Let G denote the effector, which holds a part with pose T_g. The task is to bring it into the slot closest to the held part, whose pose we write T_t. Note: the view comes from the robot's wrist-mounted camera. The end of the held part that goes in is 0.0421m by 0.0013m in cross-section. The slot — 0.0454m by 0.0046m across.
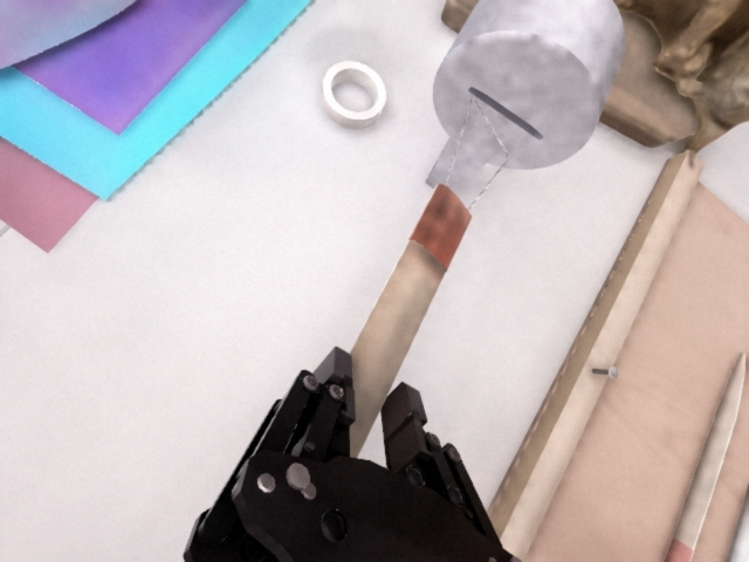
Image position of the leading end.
(492,127)

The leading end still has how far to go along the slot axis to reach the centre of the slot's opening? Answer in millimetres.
2.7 mm

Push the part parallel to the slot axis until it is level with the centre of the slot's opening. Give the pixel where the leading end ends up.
(494,124)

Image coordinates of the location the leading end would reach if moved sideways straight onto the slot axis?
(505,117)

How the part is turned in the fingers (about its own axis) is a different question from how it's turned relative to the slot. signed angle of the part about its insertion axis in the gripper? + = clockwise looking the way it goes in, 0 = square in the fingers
+18°

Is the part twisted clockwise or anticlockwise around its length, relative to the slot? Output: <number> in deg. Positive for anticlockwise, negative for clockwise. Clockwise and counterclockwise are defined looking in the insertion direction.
-29

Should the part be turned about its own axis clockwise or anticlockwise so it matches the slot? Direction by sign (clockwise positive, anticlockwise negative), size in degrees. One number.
-29

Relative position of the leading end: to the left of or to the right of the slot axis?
Left

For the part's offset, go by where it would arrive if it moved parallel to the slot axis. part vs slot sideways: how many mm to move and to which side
3.2 mm, right

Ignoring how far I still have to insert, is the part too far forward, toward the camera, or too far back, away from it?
It's too far back.

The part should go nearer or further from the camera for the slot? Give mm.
Nearer, 9.5 mm.

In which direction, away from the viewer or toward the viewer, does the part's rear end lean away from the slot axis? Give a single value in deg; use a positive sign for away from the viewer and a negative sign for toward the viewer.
1

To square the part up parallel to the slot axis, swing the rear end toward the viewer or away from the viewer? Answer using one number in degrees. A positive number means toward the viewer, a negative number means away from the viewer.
1
